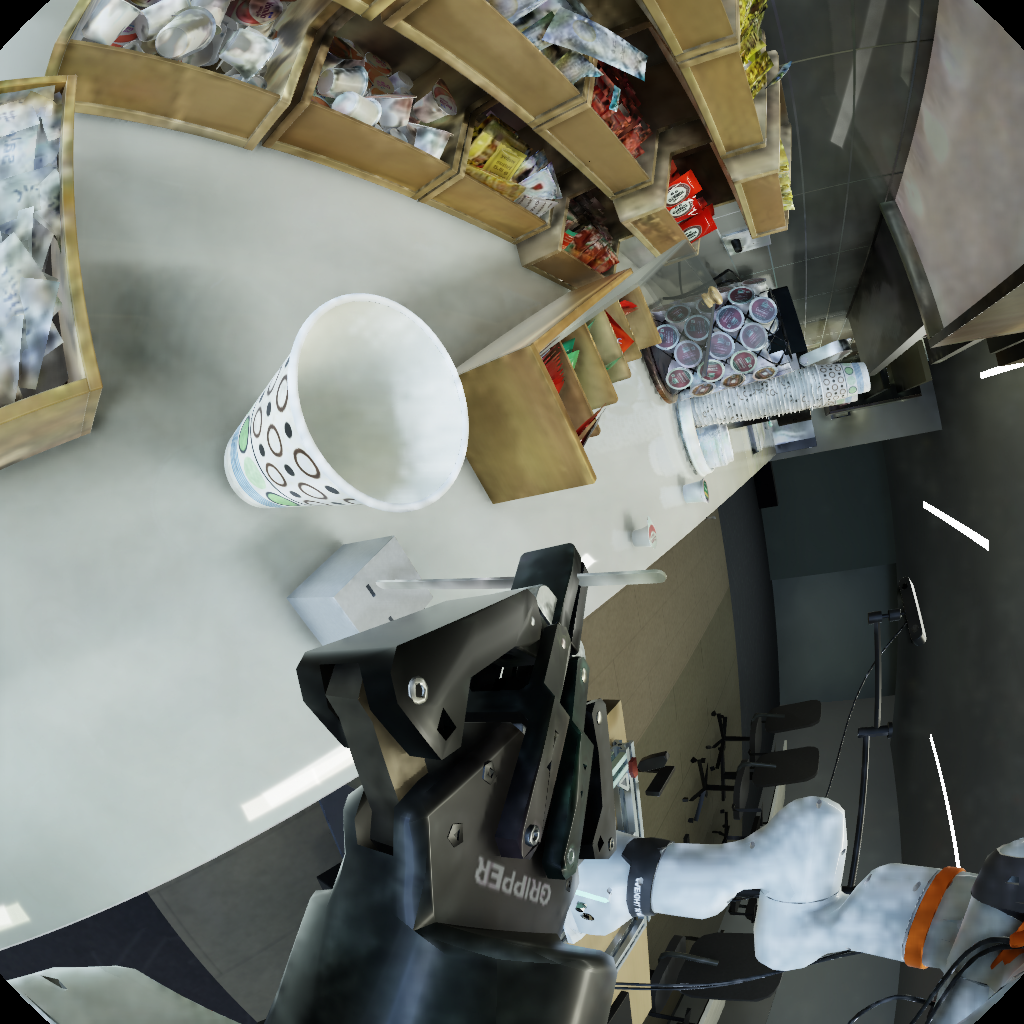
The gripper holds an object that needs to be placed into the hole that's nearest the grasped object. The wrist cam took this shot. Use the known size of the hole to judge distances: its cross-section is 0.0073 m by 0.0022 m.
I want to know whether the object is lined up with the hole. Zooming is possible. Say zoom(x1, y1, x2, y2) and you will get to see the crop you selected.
zoom(340, 530, 440, 630)
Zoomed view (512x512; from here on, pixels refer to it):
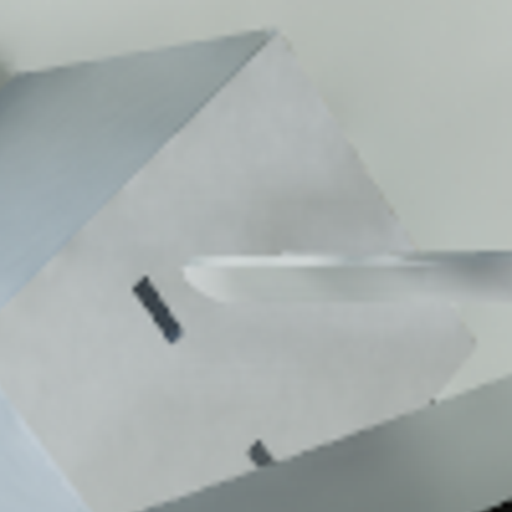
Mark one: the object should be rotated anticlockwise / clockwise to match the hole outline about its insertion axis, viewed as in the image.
clockwise
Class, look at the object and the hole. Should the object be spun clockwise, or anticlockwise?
clockwise
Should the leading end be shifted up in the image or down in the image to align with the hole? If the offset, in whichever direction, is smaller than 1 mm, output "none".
Down
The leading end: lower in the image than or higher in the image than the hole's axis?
Higher
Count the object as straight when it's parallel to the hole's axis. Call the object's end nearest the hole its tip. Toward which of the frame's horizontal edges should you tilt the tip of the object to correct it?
Toward the bottom edge
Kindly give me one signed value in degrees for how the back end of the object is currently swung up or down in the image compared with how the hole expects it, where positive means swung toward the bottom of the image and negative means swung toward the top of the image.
+2°
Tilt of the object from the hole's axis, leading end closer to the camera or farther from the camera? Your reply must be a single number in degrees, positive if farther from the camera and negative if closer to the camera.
-1
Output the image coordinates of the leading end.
(194, 280)
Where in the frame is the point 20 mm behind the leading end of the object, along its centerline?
(332, 279)
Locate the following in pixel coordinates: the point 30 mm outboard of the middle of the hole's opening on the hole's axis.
(359, 300)
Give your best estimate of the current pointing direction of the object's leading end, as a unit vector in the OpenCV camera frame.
[-0.81, 0.11, 0.57]
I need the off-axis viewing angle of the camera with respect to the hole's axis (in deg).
37
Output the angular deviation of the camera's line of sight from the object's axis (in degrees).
38
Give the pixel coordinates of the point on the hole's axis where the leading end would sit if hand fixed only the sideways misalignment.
(194, 308)
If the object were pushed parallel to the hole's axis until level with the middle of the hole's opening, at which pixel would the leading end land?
(158, 282)
